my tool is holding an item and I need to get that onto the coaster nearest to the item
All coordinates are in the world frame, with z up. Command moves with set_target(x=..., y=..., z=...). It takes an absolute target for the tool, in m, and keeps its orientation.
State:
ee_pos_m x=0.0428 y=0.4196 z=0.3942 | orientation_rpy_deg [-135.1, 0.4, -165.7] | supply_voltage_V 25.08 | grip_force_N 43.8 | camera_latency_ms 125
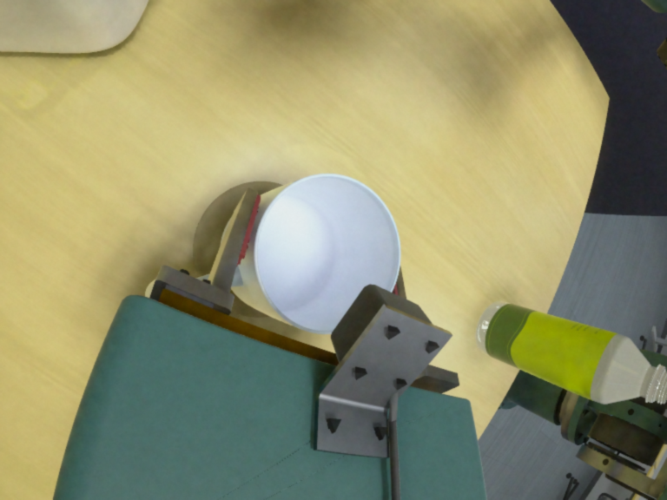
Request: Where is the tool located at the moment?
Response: x=0.0428 y=0.4196 z=0.3942
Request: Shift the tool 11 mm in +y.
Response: set_target(x=0.0428, y=0.4306, z=0.3942)
